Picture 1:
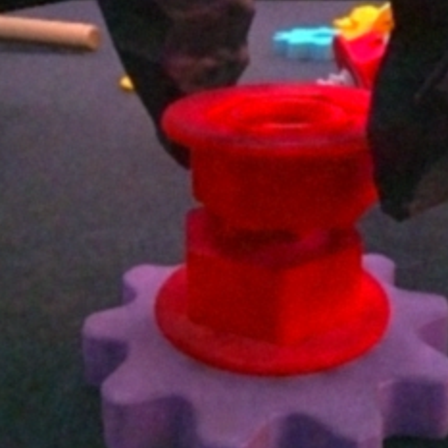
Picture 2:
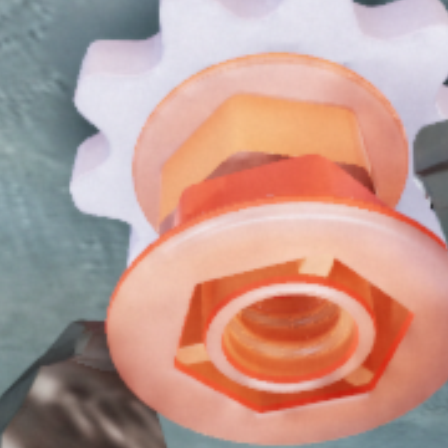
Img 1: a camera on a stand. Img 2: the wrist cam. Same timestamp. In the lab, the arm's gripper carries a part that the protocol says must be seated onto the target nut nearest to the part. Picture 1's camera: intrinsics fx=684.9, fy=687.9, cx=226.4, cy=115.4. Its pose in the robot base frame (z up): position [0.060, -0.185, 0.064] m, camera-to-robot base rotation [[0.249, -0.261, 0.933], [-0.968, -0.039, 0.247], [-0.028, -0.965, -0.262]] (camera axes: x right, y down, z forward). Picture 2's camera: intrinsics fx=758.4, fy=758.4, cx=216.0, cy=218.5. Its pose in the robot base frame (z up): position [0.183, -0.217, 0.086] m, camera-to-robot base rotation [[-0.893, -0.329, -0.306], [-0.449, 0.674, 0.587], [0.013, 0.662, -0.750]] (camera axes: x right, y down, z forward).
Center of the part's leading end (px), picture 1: (286, 194)
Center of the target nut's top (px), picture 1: (271, 225)
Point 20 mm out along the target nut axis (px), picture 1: (269, 89)
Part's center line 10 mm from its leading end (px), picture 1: (286, 127)
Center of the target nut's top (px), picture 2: (276, 241)
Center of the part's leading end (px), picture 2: (280, 253)
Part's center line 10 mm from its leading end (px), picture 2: (288, 323)
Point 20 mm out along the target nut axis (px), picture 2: (292, 386)
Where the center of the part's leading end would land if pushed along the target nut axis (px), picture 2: (277, 225)
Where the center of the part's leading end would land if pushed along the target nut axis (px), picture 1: (286, 223)
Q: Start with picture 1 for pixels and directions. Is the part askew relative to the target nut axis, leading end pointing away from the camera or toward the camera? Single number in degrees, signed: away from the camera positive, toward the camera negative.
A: 0
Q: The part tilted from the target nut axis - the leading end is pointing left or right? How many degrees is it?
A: 0°
